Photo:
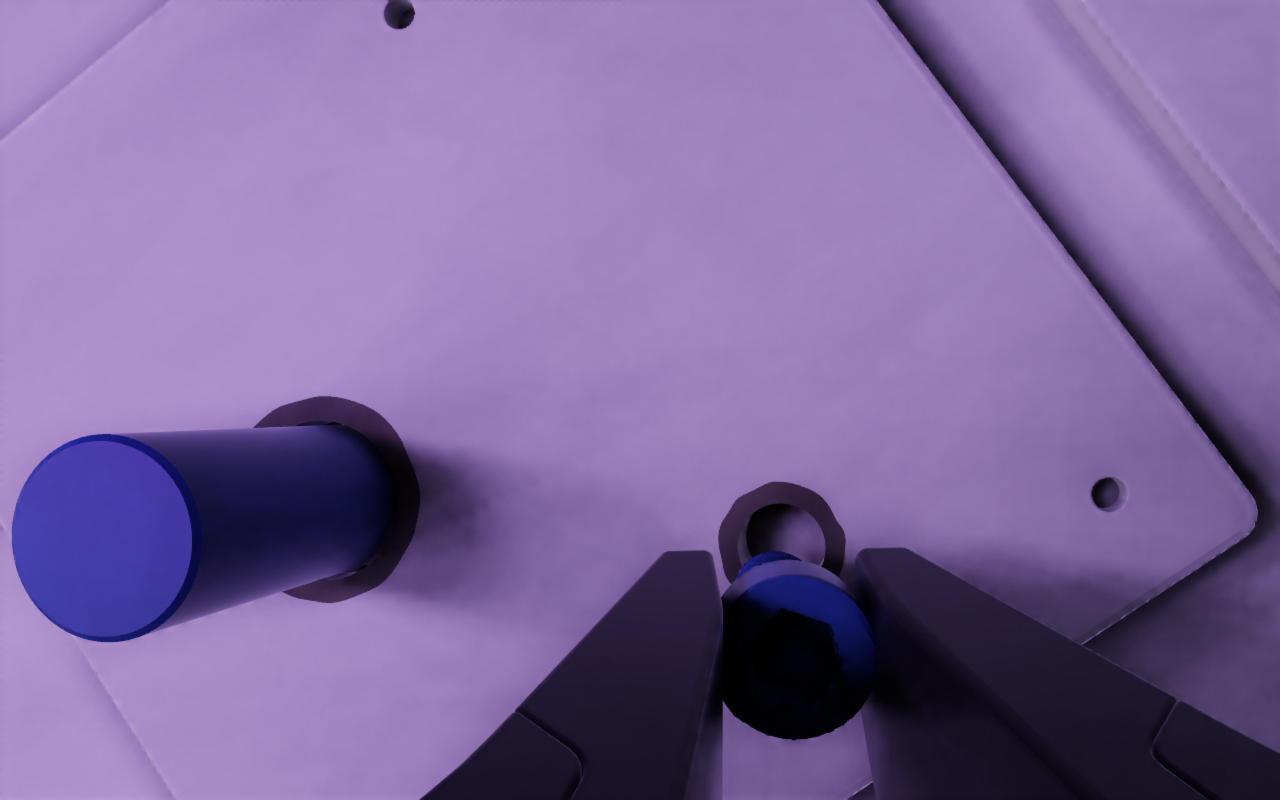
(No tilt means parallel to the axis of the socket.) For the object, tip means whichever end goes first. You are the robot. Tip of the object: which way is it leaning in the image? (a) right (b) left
b
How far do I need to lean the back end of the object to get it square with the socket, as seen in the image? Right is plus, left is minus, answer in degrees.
-7°
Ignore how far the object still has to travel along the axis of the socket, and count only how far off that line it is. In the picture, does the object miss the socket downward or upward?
It misses downward in the picture.
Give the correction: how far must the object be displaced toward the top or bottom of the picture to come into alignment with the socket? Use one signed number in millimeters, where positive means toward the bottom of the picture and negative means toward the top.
-3.9 mm
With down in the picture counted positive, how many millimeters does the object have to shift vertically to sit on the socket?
-3.9 mm
